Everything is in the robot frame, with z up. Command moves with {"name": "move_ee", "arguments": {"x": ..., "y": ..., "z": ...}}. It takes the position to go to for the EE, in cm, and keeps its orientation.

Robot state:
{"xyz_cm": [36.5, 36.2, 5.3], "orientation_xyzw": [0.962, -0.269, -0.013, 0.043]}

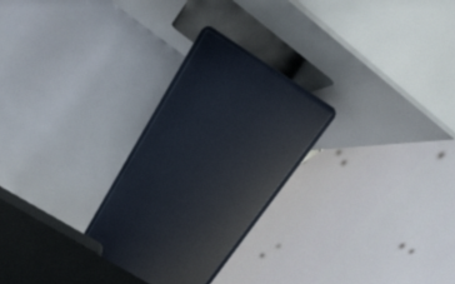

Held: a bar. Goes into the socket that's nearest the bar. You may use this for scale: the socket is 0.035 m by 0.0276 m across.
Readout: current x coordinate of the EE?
36.5
